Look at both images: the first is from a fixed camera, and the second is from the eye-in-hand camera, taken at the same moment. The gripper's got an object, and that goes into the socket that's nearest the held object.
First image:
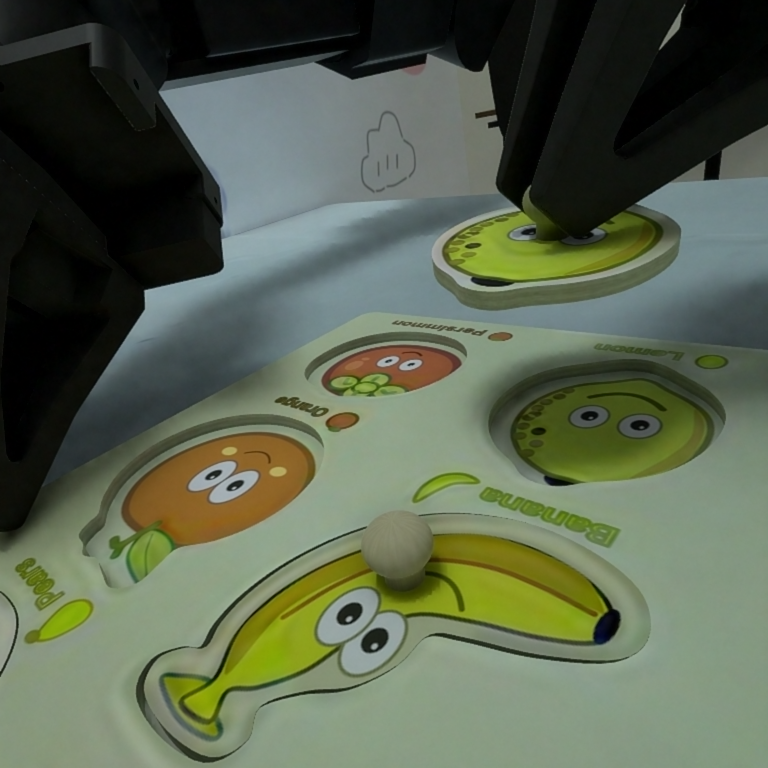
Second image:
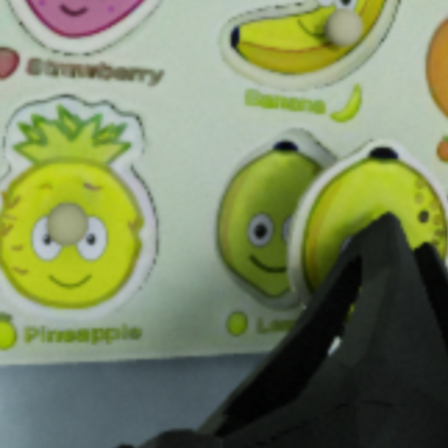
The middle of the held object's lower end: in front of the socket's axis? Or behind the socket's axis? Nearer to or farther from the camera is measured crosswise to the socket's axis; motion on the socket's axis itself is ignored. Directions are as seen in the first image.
behind
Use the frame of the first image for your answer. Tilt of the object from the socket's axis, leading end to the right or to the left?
left
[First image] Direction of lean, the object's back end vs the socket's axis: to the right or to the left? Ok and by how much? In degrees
4° right
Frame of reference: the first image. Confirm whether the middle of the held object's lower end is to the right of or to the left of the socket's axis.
left
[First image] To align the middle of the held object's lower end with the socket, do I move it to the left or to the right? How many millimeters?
8 mm right
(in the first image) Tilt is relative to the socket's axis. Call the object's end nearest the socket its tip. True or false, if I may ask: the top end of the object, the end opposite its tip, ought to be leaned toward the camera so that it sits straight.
False
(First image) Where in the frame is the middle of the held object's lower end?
[549, 252]
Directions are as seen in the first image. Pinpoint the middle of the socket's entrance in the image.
[598, 412]
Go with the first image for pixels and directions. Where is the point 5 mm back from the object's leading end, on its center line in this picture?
[549, 230]
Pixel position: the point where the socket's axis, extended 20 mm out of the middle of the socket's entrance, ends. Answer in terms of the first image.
[595, 333]
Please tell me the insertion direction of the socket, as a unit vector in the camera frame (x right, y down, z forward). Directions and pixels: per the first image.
[0.20, 0.88, 0.43]
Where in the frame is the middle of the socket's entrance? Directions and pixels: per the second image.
[289, 222]
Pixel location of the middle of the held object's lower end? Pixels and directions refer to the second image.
[372, 247]
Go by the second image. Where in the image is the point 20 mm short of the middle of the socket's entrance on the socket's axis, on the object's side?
[314, 234]
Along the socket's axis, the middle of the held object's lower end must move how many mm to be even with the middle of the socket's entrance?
38 mm
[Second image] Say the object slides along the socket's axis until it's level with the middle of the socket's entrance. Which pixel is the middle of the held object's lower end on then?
[316, 223]
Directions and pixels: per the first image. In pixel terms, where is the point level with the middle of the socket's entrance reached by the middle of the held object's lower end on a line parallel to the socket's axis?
[559, 404]
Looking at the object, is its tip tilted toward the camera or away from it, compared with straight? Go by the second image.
away
